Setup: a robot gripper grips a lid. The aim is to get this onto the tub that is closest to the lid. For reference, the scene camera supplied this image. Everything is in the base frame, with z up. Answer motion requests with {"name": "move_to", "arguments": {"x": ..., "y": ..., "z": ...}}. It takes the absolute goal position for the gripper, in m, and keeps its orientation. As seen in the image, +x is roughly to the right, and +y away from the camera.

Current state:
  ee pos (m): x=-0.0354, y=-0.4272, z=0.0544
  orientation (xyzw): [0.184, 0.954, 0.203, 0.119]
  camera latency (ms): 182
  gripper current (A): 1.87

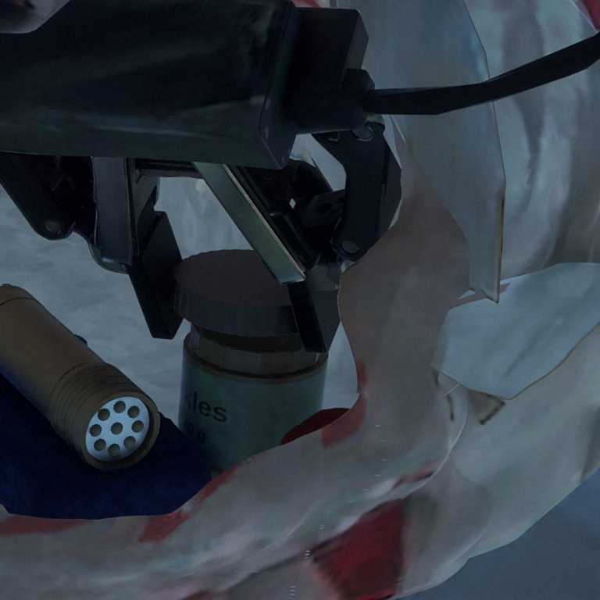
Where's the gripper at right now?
x=-0.0354, y=-0.4272, z=0.0544

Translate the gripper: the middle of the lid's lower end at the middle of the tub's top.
{"name": "move_to", "arguments": {"x": -0.0312, "y": -0.4227, "z": 0.0460}}

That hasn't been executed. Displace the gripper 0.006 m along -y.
{"name": "move_to", "arguments": {"x": -0.0354, "y": -0.4332, "z": 0.0544}}
